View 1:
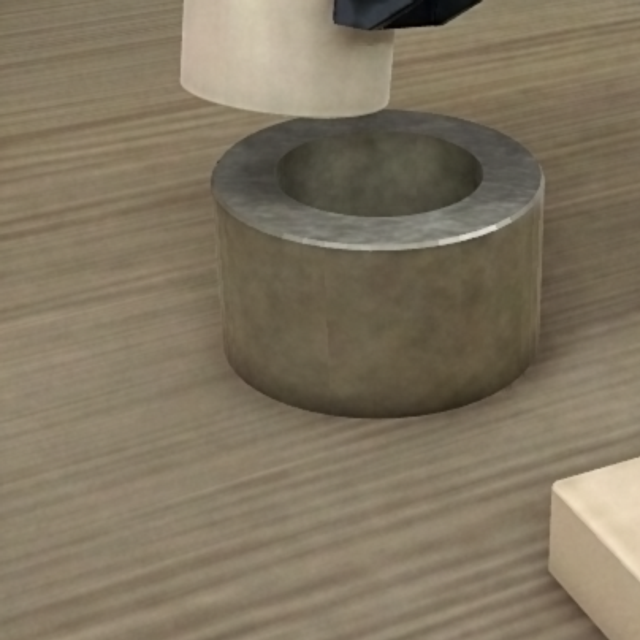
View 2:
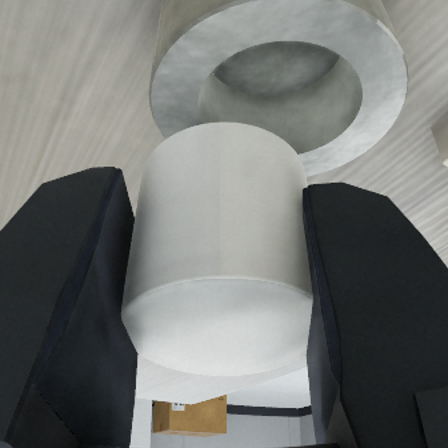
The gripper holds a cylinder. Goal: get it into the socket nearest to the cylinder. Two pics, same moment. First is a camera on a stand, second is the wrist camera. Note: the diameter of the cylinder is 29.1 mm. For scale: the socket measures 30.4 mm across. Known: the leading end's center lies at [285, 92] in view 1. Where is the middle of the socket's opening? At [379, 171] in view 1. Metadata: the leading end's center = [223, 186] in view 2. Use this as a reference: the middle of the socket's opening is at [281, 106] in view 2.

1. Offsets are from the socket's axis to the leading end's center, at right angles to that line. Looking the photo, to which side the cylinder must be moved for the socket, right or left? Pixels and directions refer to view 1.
Right
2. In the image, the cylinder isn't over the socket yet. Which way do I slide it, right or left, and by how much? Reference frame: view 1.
Right, 13.0 mm
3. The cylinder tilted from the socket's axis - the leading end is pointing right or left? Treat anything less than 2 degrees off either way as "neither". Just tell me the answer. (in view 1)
left
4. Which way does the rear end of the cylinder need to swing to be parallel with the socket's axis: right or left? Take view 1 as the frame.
left
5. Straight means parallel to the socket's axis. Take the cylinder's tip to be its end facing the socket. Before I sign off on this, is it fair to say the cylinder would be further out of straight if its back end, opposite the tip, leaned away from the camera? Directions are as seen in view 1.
Yes
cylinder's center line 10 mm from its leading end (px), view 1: [290, 21]
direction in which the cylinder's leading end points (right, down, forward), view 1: [-0.13, 0.92, 0.37]
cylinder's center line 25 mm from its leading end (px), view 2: [224, 307]
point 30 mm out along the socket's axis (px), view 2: [297, 254]
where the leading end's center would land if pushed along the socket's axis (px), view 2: [223, 133]
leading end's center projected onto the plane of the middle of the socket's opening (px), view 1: [289, 172]
